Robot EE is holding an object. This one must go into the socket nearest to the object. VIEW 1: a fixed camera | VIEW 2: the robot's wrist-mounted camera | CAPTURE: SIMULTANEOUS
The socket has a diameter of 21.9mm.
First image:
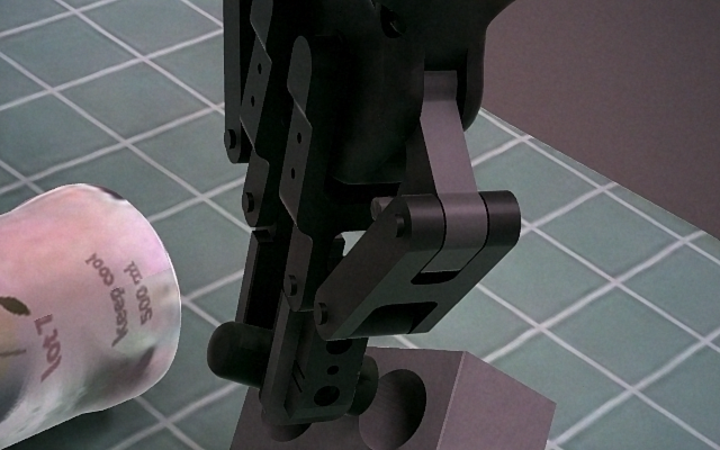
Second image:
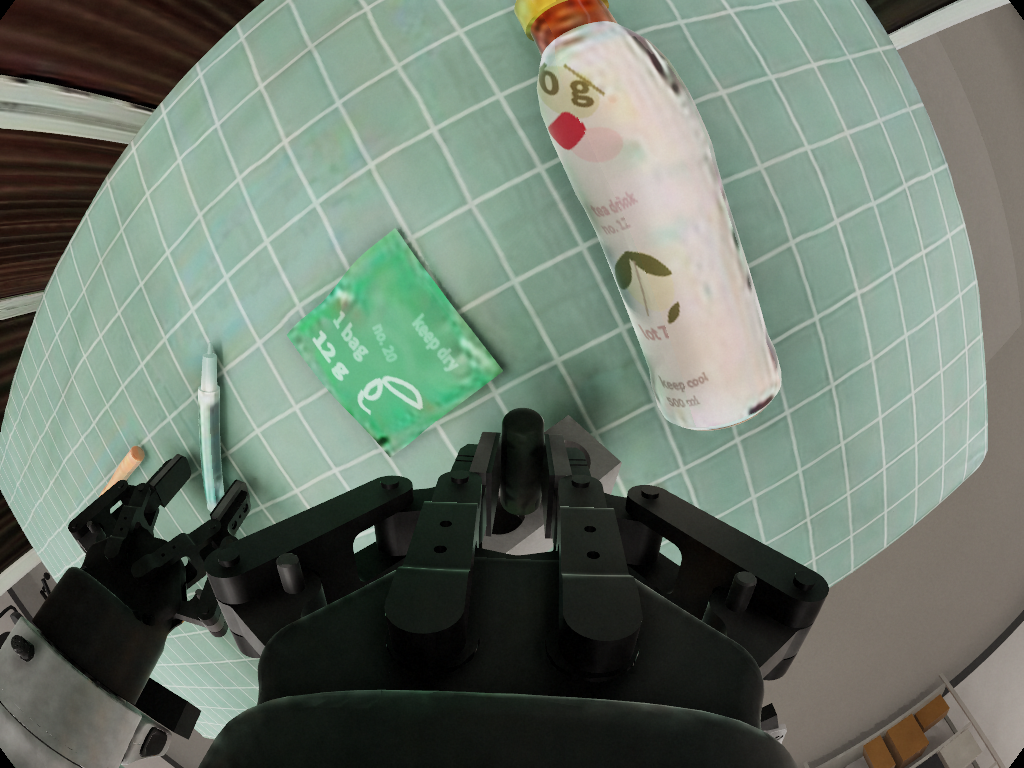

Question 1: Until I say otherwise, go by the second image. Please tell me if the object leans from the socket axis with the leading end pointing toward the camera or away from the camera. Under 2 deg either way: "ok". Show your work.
If it were straight, the object would be seen about 26° from end-on
It's seen about 38° from end-on
Its back end leans 38 - 26 = 12° away from the camera, so its leading end points toward the camera
Answer: toward
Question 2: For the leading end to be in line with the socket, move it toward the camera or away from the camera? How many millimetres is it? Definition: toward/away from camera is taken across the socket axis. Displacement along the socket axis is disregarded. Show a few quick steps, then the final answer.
The second image: leading end at [520, 499], socket at [499, 509]
The first image: leading end at [358, 385], socket at [392, 410]
Let g be the gap along the axis, d the offset away from the second image's camera, and s the offset to the right in the second image
s ≈ 8.9 mm
In the second image it looks 3.1 mm out along the axis: 0.43 g + 0.9 d - 0.05 s = 3.1
In the first image it looks 10.5 mm out along the axis: 0.72 g + 0.21 d + 0.66 s = 10.5
Solving: g = 6.1 mm, d = 1.0 mm
Answer: toward, 1.0 mm
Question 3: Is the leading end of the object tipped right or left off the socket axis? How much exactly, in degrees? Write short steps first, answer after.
Leading end at [520, 499]
30 mm back along its center line: [522, 445]
If it were straight, that would be at [519, 459]
The difference has a component of 4.1 px right
At about 2.91 px/mm, that's 4.1 / 2.91 = 1.4 mm
Its back end leans asin(1.4 / 30) = 3° that way, so its leading end points left
Answer: left, 3 deg
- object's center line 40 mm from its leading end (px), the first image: [228, 349]
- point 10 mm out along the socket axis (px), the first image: [366, 396]
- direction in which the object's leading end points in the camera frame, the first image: [0.78, 0.26, 0.57]
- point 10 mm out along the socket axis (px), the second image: [497, 499]
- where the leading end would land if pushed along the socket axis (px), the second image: [520, 505]
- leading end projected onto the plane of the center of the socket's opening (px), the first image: [373, 393]
